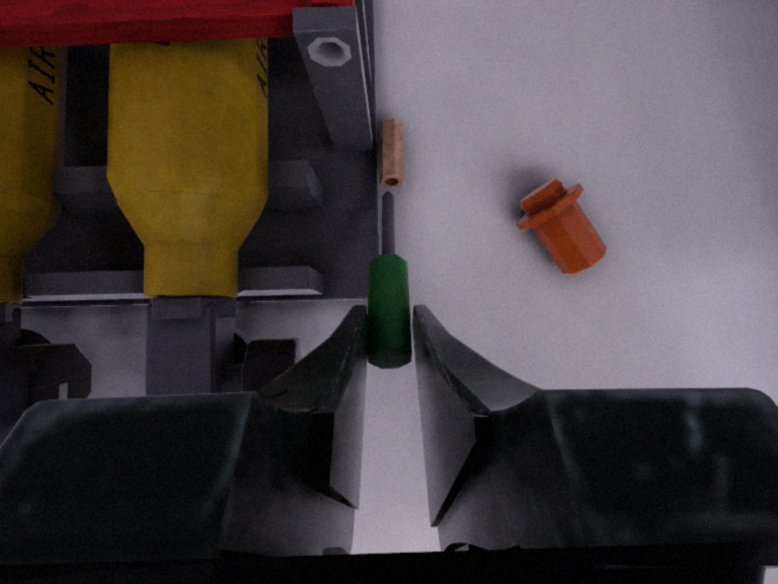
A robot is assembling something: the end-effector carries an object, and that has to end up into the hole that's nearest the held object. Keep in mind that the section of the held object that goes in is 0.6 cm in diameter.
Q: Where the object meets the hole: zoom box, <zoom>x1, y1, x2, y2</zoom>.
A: <zoom>320, 160, 430, 270</zoom>
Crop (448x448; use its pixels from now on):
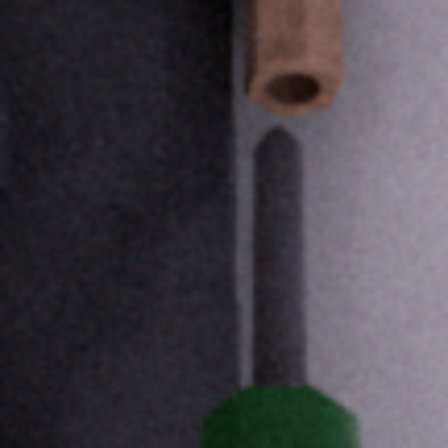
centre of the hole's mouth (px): [293, 89]
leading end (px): [278, 133]
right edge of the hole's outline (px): [320, 89]
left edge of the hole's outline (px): [266, 89]
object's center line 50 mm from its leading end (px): [280, 436]
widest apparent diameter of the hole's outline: 54 px
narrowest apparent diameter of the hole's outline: 31 px
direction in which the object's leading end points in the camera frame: [-0.01, -0.79, 0.62]
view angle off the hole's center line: 57°
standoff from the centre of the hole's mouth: 5.0 mm
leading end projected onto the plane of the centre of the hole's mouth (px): [278, 97]
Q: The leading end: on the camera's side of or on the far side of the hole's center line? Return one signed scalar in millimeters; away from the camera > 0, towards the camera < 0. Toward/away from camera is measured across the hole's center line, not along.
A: 1.9
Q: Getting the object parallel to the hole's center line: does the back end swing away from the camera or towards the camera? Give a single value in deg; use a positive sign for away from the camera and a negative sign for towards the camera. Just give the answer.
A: 21
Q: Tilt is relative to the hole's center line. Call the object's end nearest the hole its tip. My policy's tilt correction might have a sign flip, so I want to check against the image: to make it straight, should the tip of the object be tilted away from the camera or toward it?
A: The tip should be tilted toward the camera.
